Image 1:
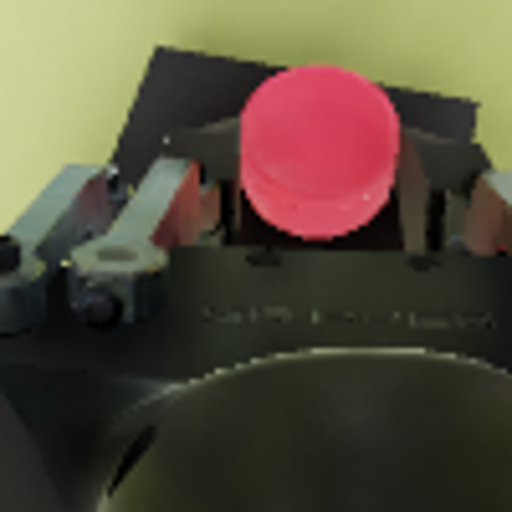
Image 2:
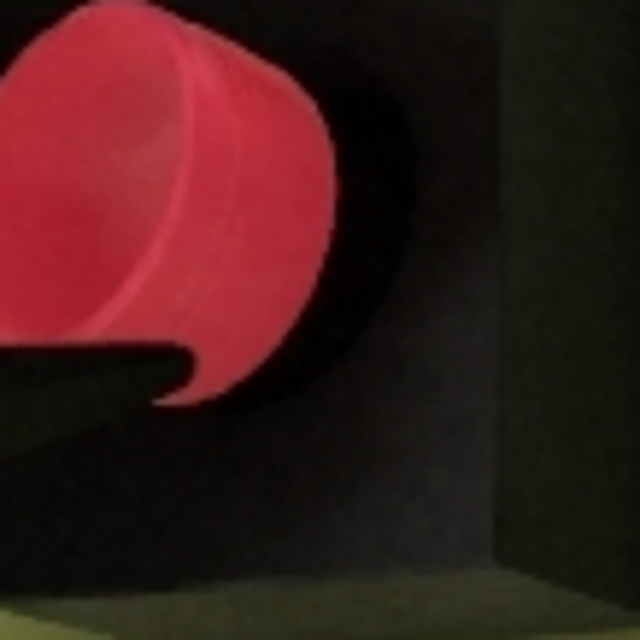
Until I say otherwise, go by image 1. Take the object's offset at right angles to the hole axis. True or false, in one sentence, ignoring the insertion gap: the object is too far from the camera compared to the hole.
False, it is not too far from the camera.
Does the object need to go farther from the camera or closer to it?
Farther from the camera, by 3.1 mm.
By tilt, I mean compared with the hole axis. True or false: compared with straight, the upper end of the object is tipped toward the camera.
True
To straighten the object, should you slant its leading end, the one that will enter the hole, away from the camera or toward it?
toward
